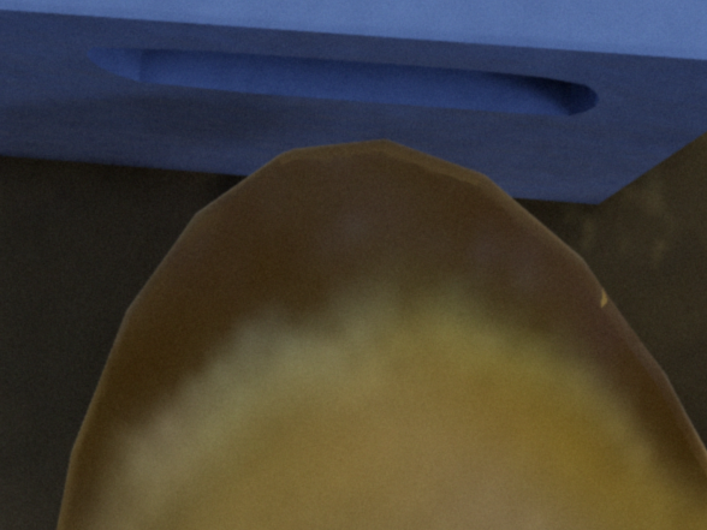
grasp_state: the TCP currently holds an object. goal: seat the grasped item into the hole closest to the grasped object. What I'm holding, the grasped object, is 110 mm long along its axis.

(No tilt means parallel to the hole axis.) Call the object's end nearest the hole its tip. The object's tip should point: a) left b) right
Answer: b
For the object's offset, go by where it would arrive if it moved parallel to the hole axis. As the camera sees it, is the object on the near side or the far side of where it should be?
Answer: the near side
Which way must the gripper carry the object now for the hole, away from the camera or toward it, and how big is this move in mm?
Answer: Away from the camera, 2.6 mm.
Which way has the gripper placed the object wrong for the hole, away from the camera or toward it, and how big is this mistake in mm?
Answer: Toward the camera, 2.6 mm.
